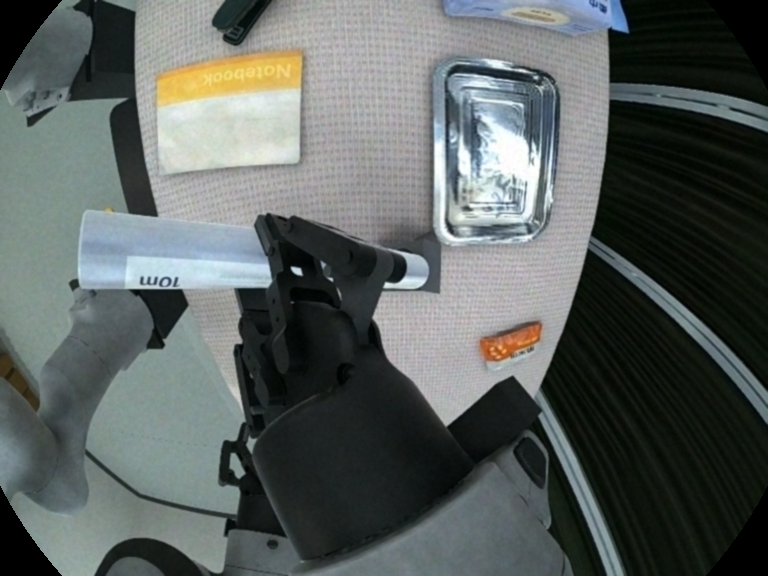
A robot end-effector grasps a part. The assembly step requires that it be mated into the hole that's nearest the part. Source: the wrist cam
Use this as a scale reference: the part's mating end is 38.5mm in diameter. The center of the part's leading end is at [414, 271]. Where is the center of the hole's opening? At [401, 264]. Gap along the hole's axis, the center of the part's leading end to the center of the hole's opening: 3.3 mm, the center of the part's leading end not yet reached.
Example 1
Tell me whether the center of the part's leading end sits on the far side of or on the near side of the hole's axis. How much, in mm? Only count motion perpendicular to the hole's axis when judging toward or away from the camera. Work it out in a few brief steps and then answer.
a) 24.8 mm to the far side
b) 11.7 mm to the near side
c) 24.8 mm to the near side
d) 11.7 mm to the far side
Leading end at [414, 271], hole at [401, 264]
Gap along the axis ≈ 3.3 mm
Pushed straight in, it lands at [416, 272]
Its miss has a component of 16.4 px to the near side
Scale that way ≈ 0.66 px/mm
Offset = 16.4 / 0.66 = 24.8 mm
=> c
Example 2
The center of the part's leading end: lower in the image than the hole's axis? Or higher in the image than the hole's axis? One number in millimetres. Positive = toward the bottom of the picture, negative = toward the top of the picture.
4.3
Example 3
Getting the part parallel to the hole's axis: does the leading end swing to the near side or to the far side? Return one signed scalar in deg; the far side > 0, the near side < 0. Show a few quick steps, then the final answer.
Leading end at [414, 271]
50 mm back along its center line: [388, 269]
If it were straight, that would be at [384, 264]
The difference has a component of 5.2 px to the near side
At about 0.72 px/mm, that's 5.2 / 0.72 = 7.2 mm
Its back end leans asin(7.2 / 50) = 8° that way, so its leading end points to the far side
=> -8
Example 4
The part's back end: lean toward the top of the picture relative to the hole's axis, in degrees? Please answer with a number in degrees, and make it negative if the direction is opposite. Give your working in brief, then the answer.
Leading end at [414, 271]
50 mm back along its center line: [388, 269]
If it were straight, that would be at [384, 264]
The difference has a component of 3.5 px toward the bottom of the picture
At about 1.0 px/mm, that's 3.5 / 1.0 = 3.5 mm
Its back end leans asin(3.5 / 50) = 4° that way, so its leading end points toward the top of the picture
=> -4
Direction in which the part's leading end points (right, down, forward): [0.59, 0.00, 0.81]
